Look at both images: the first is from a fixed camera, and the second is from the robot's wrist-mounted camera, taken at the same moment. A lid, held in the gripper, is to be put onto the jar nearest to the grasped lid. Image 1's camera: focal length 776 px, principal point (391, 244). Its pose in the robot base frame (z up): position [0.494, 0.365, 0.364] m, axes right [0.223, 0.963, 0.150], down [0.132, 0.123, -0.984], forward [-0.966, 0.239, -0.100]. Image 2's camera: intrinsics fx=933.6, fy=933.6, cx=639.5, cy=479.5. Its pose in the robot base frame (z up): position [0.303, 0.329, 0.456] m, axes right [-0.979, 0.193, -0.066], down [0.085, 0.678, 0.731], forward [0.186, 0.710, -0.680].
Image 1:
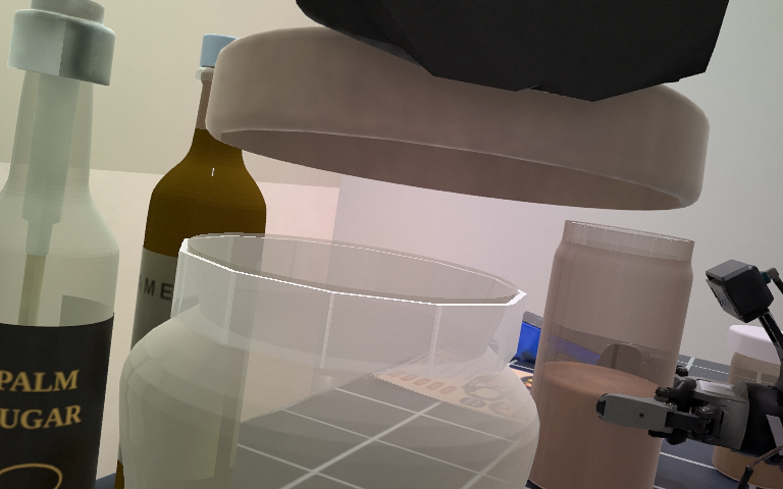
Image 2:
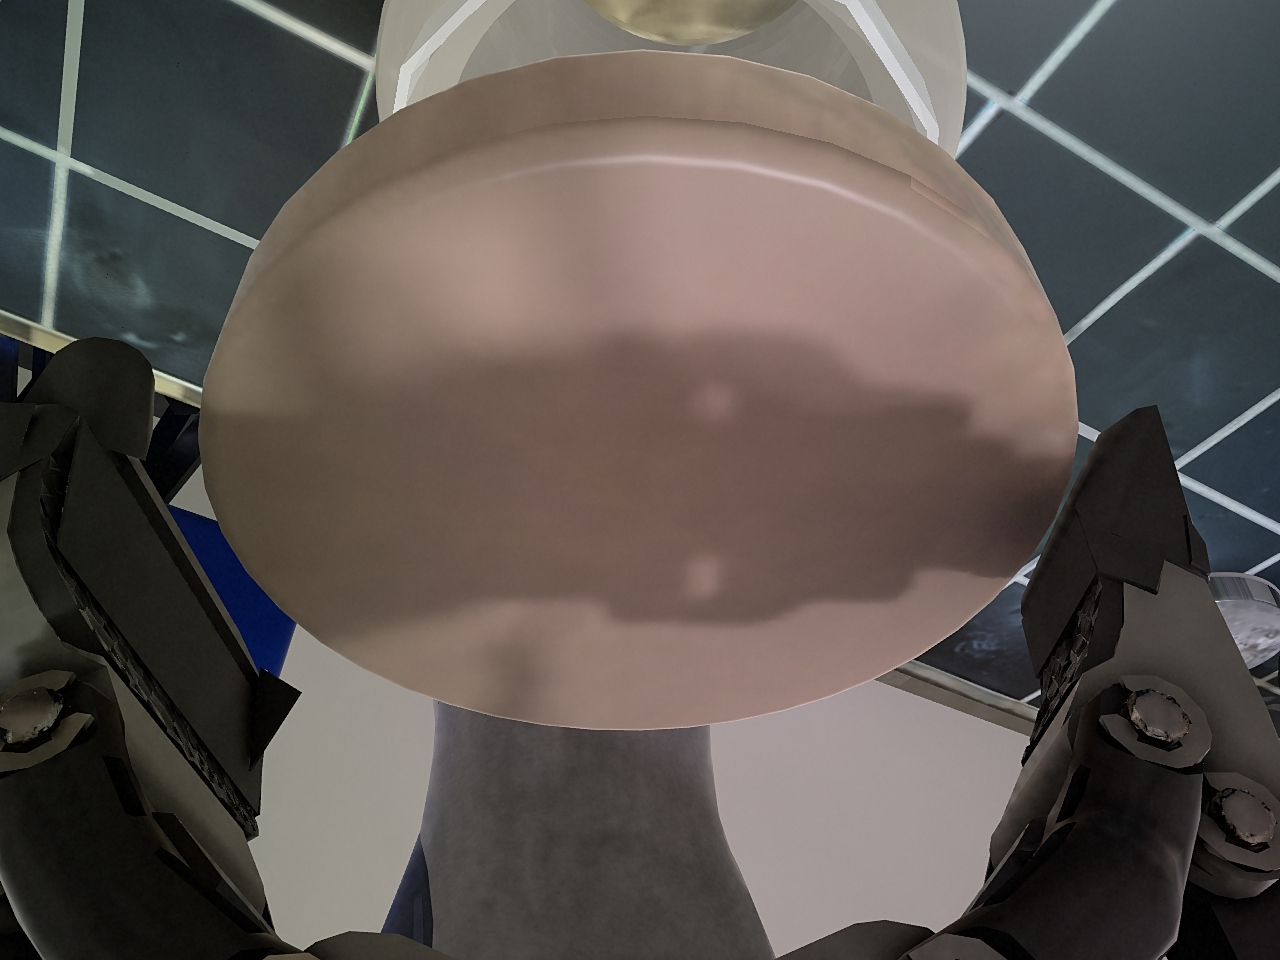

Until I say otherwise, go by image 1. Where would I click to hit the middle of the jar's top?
(354, 265)
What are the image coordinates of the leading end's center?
(445, 175)
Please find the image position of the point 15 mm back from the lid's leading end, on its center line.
(456, 109)
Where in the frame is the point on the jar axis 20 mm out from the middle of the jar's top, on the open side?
(367, 177)
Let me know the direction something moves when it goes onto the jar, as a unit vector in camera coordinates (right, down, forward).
[-0.15, 0.98, 0.10]
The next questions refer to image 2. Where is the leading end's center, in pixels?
(638, 434)
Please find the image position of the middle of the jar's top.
(655, 233)
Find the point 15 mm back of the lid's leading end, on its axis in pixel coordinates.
(641, 517)
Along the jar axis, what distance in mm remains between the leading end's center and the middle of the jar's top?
23.1 mm
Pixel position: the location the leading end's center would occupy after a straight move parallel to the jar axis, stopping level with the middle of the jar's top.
(648, 330)
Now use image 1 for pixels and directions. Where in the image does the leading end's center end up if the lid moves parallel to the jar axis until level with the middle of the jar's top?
(429, 276)
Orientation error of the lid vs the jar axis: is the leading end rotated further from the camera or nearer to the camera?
Nearer
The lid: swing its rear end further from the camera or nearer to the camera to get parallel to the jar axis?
Nearer
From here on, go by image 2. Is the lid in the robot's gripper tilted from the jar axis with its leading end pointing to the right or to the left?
Left
